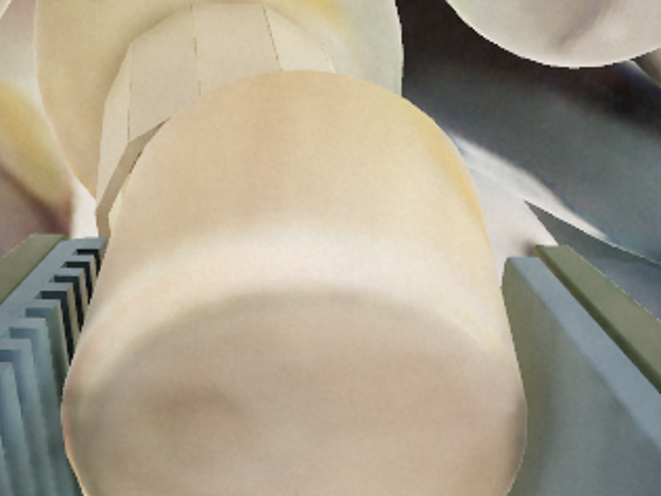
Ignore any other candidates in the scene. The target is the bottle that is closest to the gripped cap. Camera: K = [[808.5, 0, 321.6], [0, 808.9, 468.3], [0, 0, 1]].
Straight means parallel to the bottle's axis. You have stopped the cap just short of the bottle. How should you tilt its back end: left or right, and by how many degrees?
Right, 7.2°
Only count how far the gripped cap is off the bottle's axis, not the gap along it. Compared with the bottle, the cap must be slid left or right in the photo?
Left
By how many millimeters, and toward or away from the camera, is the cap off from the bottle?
0.7 mm toward the camera.
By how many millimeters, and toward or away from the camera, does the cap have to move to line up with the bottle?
0.7 mm away from the camera.
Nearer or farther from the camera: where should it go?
farther
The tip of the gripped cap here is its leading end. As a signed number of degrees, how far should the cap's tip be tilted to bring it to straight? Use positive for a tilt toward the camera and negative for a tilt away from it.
+1.5°
